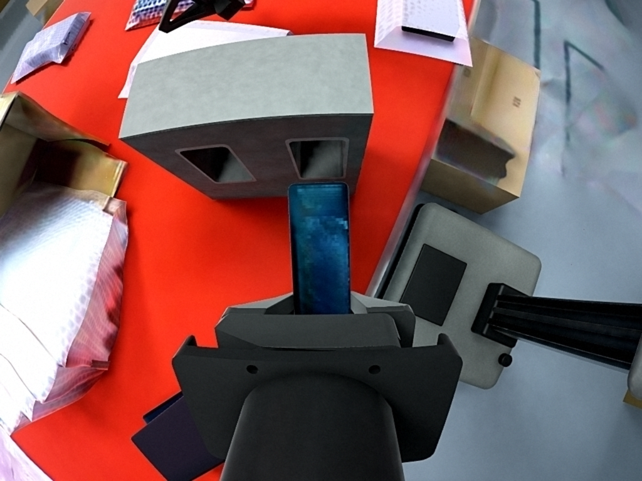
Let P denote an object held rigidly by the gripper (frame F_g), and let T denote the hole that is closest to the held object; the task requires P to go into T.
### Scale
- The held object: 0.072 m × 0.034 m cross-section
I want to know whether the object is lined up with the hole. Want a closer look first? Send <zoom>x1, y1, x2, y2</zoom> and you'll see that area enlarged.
<zoom>150, 80, 470, 400</zoom>
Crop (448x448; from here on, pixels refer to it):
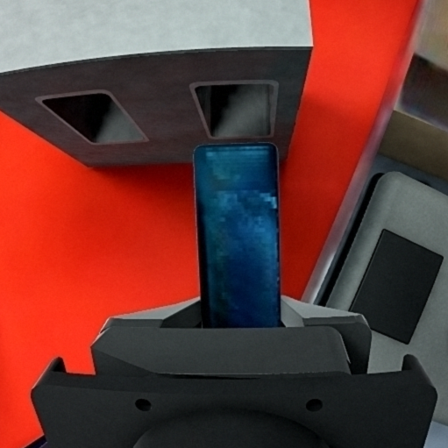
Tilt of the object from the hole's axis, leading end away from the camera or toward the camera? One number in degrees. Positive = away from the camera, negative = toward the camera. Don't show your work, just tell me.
-15
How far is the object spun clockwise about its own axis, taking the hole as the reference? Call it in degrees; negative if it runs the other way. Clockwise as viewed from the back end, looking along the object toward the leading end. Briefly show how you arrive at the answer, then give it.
Across its leading end, its midline runs from (204, 146) to (272, 144)
Matched to the hole, that would run from (204, 146) to (272, 144)
So it's rolled about 0°
Answer: 0
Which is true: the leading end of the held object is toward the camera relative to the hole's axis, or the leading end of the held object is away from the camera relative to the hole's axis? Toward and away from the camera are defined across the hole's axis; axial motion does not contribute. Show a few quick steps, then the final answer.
Leading end at (238, 145), hole at (237, 114)
Gap along the axis ≈ 20.6 mm
Pushed straight in, it lands at (237, 105)
Its miss has a component of 9.3 px toward the camera
Scale that way ≈ 0.73 px/mm
Offset = 9.3 / 0.73 = 12.7 mm
Answer: Toward
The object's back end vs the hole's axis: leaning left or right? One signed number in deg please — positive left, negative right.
-1
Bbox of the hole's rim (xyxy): [193, 83, 274, 137]
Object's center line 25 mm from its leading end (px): (239, 197)
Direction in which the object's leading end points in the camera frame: [-0.03, -0.99, -0.15]
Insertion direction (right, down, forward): [-0.01, -0.99, 0.11]
